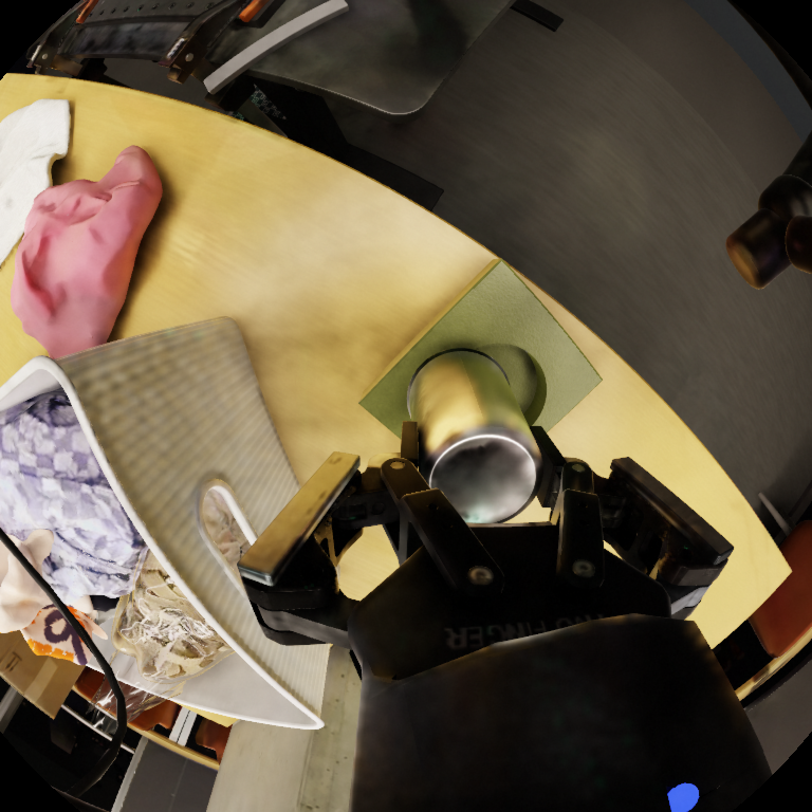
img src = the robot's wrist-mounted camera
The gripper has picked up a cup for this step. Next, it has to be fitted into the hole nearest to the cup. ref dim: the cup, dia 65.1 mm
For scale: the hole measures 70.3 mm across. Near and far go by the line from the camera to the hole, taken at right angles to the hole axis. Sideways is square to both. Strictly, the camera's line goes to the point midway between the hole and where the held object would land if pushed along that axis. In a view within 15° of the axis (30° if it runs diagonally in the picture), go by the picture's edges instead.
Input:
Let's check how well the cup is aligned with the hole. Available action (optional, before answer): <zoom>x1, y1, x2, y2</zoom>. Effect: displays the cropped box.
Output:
<zoom>310, 220, 600, 510</zoom>
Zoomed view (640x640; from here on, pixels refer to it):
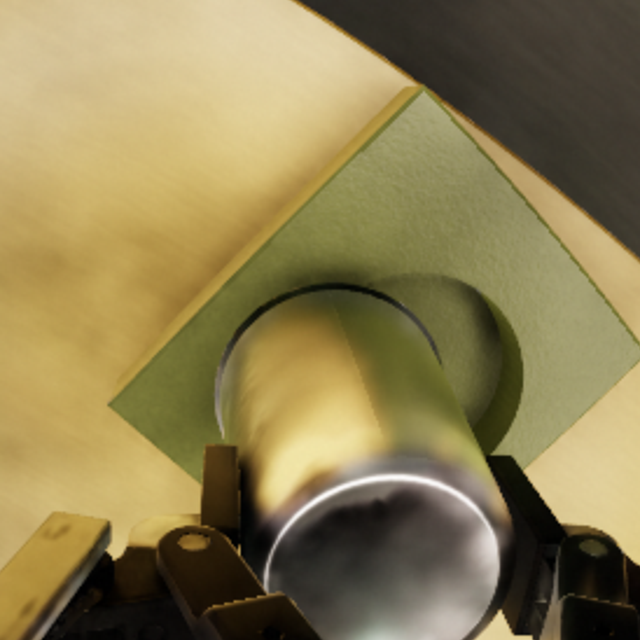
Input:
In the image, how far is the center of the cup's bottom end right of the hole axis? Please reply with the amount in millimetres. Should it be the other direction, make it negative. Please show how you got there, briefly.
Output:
Leading end at (330, 395), hole at (413, 387)
Gap along the axis ≈ 12.8 mm
Pushed straight in, it lands at (325, 380)
Its miss has a component of 76.2 px left
Scale that way ≈ 3.35 px/mm
Offset = 76.2 / 3.35 = 22.7 mm
Final answer: -22.7
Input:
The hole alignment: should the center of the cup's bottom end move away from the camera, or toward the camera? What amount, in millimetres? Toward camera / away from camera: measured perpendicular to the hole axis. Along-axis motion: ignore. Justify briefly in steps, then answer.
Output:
Leading end at (330, 395), hole at (413, 387)
Gap along the axis ≈ 12.8 mm
Pushed straight in, it lands at (325, 380)
Its miss has a component of 45.1 px toward the camera
Scale that way ≈ 3.13 px/mm
Offset = 45.1 / 3.13 = 14.4 mm
Final answer: 14.4 mm away
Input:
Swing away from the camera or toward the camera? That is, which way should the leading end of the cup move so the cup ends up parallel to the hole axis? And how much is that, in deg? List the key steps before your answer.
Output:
If it were straight, the cup would be seen about 21° from end-on
It's seen about 22° from end-on
Its back end leans 22 - 21 = 1° away from the camera, so its leading end points toward the camera
Final answer: 1 degree away
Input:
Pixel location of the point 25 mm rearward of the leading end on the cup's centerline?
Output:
(341, 431)
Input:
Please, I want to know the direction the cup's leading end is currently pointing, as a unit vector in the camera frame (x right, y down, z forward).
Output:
[0.03, -0.38, 0.92]
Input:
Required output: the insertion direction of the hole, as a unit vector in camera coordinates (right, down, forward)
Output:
[0.03, -0.37, 0.93]
